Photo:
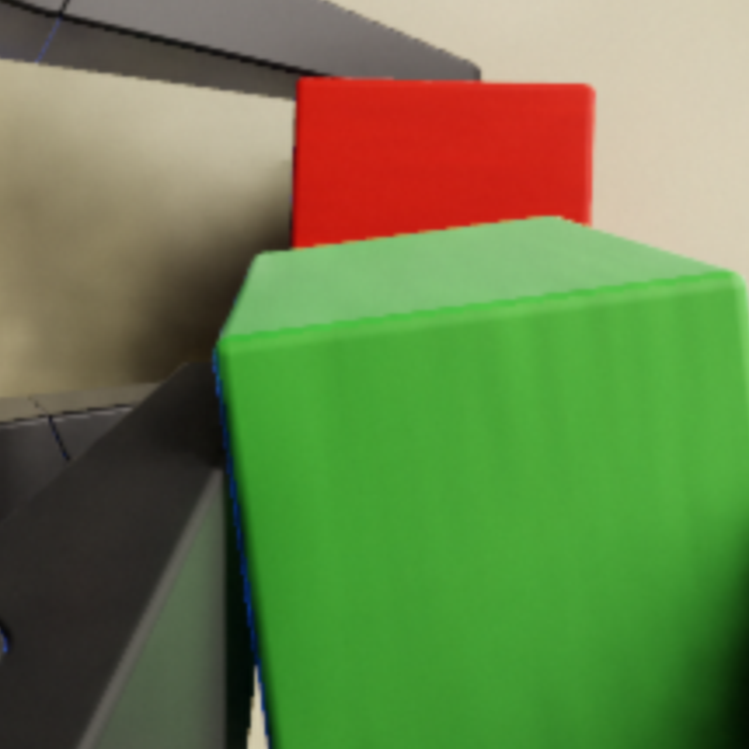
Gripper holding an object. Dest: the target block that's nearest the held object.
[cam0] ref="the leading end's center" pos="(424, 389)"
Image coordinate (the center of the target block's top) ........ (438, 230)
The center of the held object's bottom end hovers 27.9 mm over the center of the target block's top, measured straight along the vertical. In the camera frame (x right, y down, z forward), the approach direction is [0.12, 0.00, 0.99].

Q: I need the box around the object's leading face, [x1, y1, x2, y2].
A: [250, 213, 596, 561]
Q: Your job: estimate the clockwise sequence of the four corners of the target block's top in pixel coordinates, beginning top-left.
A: (292, 75), (597, 81), (587, 388), (283, 376)
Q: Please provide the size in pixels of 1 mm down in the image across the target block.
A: 9.4
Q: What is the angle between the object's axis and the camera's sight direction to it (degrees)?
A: 9 degrees
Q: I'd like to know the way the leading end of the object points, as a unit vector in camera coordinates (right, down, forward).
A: [0.01, -0.08, 1.00]
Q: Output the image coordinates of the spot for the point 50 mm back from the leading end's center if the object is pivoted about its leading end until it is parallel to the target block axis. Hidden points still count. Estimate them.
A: (392, 435)
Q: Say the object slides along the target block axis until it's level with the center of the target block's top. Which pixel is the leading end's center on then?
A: (434, 373)
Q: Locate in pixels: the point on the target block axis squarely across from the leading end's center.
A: (428, 220)
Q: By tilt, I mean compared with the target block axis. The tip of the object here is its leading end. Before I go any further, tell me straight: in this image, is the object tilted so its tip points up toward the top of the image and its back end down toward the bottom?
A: Yes
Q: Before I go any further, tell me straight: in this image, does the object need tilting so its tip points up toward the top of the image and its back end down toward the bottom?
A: No
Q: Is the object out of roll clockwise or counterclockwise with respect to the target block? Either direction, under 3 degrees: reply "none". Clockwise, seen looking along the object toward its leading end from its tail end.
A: counterclockwise
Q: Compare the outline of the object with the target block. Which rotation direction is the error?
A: Counterclockwise
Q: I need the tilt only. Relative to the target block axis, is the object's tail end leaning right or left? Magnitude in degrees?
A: right, 6 degrees
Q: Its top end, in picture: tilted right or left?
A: right
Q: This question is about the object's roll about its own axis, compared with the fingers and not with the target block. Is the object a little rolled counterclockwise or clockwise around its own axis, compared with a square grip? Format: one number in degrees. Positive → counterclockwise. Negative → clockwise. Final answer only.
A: 6
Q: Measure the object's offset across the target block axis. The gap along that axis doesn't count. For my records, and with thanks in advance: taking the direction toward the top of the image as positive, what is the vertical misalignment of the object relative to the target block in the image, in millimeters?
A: -15.2 mm
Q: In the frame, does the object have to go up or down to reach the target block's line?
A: It has to go up in the frame.
